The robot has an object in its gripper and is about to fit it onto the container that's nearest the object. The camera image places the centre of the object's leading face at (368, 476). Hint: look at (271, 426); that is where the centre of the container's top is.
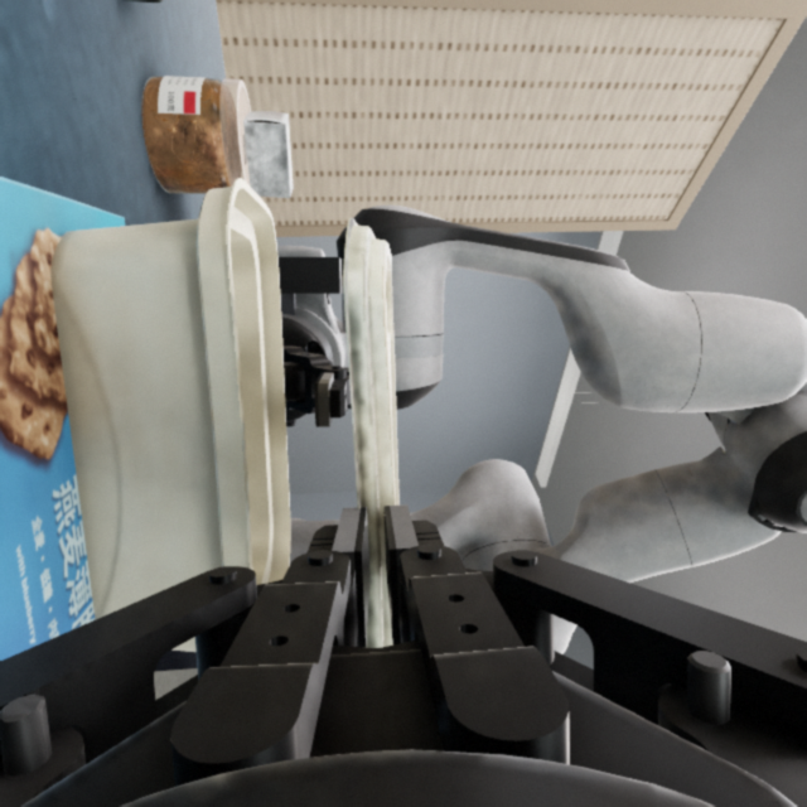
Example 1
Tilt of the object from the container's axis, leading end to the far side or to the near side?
Far side
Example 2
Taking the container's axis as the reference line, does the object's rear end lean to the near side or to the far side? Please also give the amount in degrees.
Near side, 6°
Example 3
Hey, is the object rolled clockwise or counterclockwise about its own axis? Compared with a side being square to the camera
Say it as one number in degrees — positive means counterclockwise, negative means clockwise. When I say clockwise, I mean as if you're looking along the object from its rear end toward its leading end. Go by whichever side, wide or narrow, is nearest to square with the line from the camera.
+18
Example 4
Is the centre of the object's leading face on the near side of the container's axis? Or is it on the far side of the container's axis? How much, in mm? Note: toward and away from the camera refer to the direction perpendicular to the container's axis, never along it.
Hard to tell from this view: somewhere between 24.0 mm to the near side and 8.0 mm to the near side. A closer look or another angle would help.
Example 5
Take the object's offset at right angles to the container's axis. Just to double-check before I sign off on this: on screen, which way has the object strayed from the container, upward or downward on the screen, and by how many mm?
Downward, 21.0 mm
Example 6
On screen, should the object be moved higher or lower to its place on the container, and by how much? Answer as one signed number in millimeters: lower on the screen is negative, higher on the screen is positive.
+21.0 mm
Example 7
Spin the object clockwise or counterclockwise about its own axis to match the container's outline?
Counterclockwise
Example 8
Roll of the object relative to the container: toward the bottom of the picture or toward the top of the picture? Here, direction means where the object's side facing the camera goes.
Up
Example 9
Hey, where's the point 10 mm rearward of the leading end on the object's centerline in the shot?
(393, 475)
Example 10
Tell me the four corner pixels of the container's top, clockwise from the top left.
(225, 156), (277, 218), (292, 555), (261, 734)
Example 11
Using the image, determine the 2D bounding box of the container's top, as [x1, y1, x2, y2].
[225, 156, 292, 734]
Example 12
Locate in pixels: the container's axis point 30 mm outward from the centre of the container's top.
(344, 424)
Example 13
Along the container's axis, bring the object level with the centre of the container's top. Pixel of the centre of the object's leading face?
(268, 479)
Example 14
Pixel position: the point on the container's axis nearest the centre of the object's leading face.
(365, 424)
